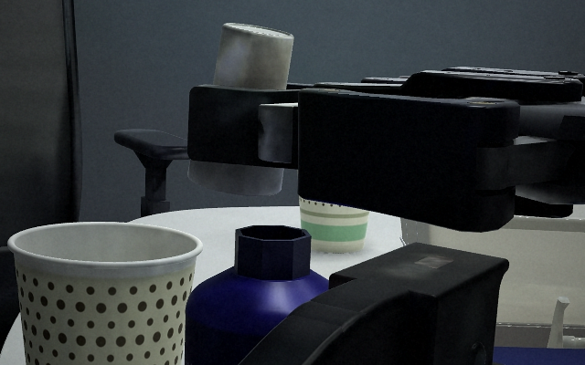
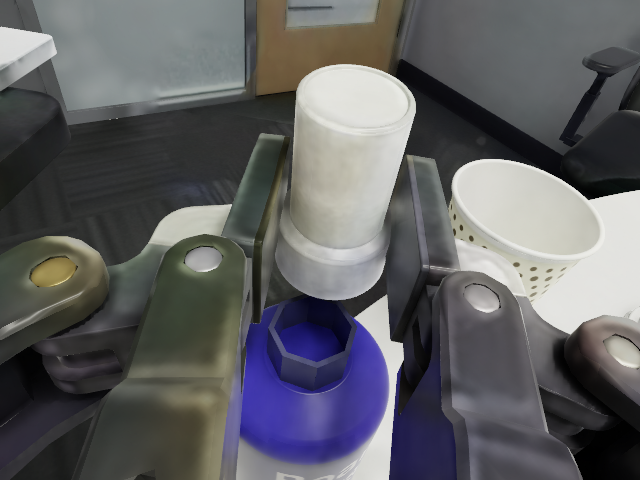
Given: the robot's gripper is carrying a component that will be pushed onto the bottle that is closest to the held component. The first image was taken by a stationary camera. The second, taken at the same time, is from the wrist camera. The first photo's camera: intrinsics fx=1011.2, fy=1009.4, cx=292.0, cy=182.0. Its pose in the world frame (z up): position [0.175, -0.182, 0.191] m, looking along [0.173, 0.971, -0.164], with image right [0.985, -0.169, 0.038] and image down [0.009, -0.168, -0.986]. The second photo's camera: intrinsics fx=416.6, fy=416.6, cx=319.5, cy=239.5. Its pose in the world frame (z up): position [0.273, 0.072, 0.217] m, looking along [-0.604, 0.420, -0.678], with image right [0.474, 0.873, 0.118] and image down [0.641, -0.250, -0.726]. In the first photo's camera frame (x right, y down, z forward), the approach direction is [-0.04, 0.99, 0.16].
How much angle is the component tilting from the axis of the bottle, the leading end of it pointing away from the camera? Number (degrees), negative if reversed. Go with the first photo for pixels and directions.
5
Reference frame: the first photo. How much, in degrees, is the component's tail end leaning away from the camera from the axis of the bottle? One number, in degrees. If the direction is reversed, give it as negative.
-5
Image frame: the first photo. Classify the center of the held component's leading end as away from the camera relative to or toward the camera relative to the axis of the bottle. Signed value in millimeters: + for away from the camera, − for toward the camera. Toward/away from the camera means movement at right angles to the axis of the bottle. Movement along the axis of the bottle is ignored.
7
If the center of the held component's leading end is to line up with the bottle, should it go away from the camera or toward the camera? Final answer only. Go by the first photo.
toward
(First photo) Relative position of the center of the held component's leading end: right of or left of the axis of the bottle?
left
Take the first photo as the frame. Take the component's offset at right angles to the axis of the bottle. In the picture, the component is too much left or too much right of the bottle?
Too much left
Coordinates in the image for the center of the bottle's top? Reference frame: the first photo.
[273, 232]
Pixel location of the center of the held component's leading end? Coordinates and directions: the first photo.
[234, 182]
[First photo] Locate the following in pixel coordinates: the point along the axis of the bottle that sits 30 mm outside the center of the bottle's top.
[276, 133]
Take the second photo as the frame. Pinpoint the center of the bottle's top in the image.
[313, 327]
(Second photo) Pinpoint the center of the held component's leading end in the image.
[329, 253]
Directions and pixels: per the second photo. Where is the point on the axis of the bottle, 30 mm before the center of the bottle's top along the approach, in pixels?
[328, 244]
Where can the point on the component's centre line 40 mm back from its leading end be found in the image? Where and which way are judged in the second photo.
[352, 127]
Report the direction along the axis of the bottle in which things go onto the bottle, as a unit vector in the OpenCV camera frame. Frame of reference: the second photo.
[-0.12, 0.73, 0.68]
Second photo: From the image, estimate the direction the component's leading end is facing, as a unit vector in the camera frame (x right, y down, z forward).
[-0.09, 0.62, 0.78]
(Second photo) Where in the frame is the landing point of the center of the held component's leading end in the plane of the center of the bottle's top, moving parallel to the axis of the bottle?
[323, 286]
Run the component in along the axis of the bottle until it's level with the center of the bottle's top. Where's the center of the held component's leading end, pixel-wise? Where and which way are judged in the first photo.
[233, 226]
